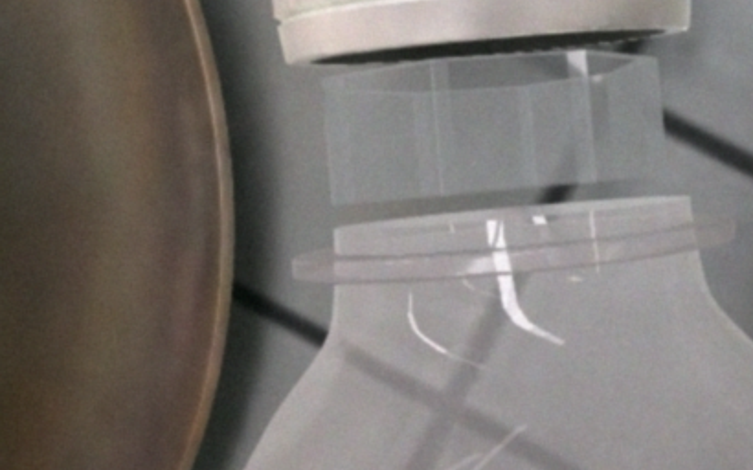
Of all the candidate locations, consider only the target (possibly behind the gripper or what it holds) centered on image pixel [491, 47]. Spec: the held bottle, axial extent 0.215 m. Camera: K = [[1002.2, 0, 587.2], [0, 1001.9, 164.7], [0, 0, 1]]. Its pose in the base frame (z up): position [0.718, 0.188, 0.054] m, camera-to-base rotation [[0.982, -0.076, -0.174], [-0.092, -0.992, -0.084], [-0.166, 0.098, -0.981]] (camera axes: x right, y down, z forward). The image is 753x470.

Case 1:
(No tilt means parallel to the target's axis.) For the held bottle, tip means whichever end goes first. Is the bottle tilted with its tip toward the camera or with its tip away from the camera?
It's tilted 5° with its tip away from the camera.
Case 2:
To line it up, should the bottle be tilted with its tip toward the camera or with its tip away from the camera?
Tilt it 5° with its tip toward the camera.
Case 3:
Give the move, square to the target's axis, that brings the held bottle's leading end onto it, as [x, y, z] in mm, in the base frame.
[0.1, 0.0, -1.6]
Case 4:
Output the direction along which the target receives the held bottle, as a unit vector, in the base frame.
[0.00, 1.00, 0.00]
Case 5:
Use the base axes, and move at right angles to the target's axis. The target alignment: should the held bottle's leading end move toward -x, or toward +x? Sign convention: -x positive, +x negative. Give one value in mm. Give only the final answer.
-0.1
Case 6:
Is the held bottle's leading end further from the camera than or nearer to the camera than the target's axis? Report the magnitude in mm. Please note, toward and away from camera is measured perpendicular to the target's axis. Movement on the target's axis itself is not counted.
Hard to tell from this view: somewhere between 8.0 mm nearer and 6.0 mm further. A closer look or another angle would help.
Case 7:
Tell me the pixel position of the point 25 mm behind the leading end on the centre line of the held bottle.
(517, 422)
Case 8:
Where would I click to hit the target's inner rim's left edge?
(311, 63)
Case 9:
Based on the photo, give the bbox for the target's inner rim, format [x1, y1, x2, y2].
[309, 29, 665, 64]
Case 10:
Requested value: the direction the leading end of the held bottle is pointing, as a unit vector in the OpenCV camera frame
[-0.09, -1.00, 0.01]
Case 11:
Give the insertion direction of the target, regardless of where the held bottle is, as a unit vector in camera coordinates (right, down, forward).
[-0.09, -0.99, -0.08]
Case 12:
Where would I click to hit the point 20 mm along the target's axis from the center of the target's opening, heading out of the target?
(517, 315)
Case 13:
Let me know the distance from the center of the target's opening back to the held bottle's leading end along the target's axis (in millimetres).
2.0 mm
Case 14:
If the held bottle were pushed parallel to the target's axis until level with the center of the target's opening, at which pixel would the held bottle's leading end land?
(484, 47)
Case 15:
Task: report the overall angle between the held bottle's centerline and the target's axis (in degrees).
5°
